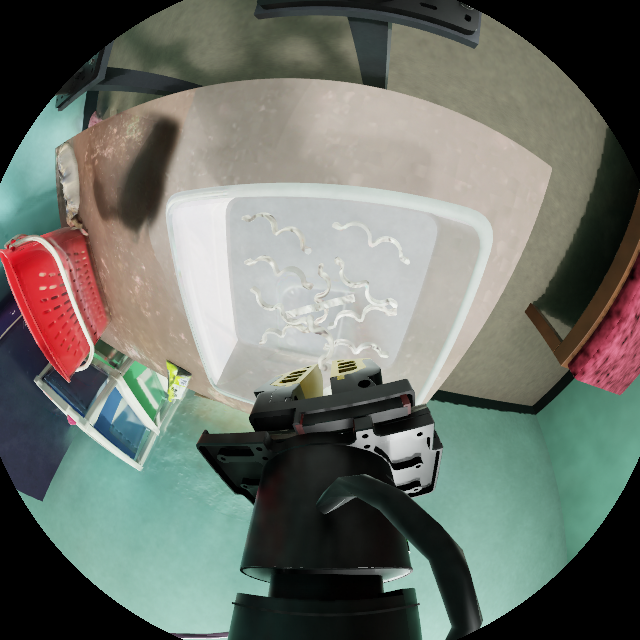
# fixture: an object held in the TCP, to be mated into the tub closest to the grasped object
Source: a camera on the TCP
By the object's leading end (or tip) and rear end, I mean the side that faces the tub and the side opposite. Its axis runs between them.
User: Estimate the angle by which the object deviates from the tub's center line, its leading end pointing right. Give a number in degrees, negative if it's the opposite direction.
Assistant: -7

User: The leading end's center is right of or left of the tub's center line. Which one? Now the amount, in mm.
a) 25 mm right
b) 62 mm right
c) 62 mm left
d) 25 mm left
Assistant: a

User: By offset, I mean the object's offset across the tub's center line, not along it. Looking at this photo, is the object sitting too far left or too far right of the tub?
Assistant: It's sitting too far right.

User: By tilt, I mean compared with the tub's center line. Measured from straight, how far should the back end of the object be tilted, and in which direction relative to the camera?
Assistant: 14°, away from the camera

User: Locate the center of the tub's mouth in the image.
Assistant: (298, 341)

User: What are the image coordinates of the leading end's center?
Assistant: (326, 359)

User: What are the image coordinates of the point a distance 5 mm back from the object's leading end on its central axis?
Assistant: (326, 363)

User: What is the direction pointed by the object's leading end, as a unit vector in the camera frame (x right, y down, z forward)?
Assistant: [0.04, -0.39, 0.92]

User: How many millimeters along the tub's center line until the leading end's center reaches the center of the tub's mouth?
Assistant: 9 mm

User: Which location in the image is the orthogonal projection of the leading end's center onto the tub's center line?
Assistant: (295, 349)

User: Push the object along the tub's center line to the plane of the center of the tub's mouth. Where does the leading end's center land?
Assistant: (328, 351)
